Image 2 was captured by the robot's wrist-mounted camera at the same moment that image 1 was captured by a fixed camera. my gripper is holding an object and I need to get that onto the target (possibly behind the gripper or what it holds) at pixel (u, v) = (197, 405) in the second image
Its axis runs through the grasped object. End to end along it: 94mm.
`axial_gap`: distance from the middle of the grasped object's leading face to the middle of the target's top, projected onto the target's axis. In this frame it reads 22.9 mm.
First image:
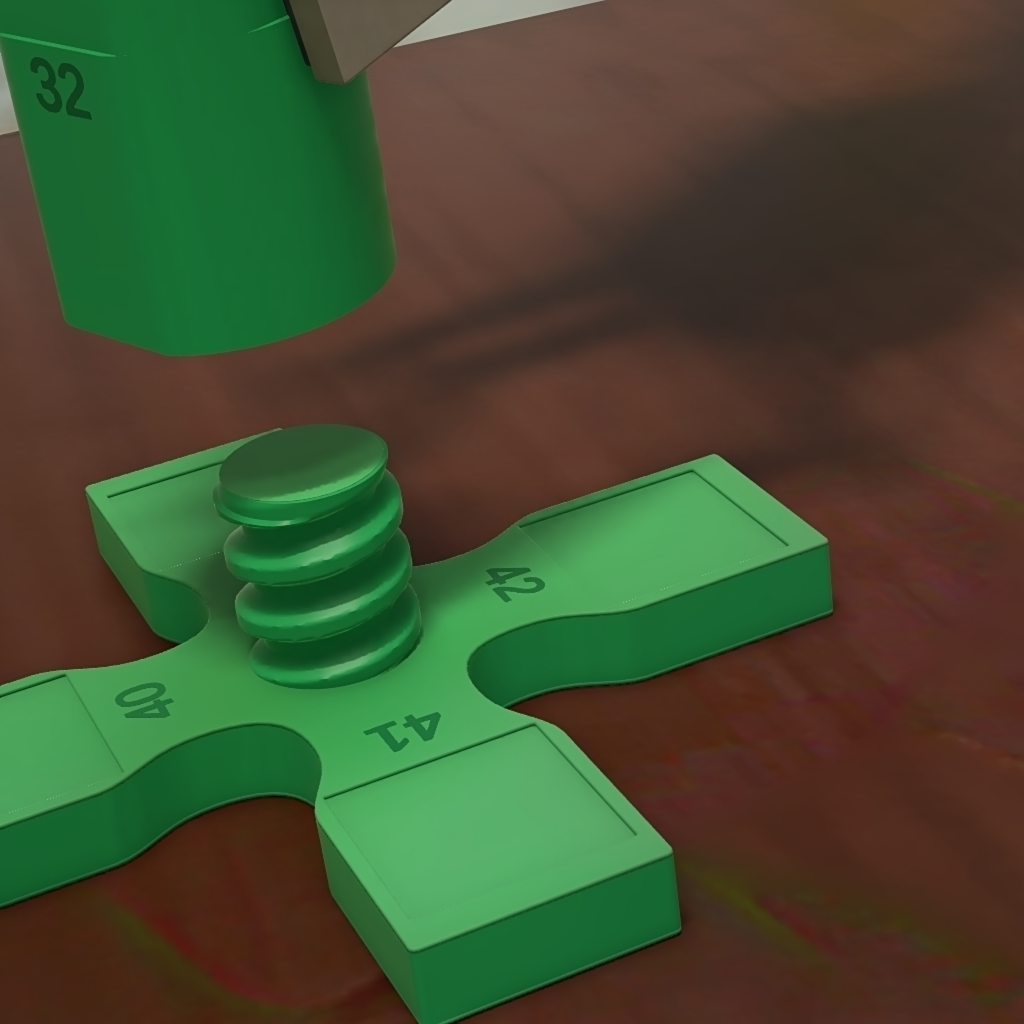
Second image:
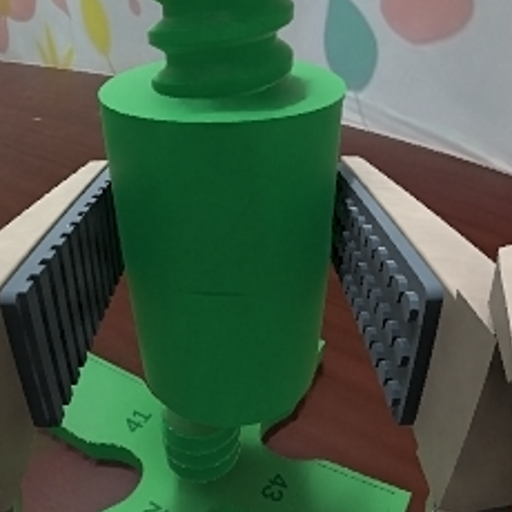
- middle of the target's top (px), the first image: (302, 462)
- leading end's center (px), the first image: (229, 279)
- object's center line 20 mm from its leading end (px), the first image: (199, 128)
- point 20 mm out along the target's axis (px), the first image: (275, 318)
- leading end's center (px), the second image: (229, 357)
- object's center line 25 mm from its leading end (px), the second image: (227, 275)
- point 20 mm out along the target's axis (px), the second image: (193, 358)
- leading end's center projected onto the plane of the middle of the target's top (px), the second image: (229, 411)
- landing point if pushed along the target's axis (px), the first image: (261, 442)
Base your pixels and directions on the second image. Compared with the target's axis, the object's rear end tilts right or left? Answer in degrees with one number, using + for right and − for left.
-0.8
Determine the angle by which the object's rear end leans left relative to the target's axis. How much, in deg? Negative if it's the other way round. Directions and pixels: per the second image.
0.8
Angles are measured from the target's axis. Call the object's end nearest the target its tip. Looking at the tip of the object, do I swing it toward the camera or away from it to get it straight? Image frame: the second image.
Away
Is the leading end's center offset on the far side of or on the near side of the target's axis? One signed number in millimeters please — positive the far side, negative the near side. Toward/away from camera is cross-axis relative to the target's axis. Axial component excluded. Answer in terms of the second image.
-3
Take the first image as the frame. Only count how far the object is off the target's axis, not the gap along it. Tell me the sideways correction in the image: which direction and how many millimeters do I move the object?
Right, 5 mm
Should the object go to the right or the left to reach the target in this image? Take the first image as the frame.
The right
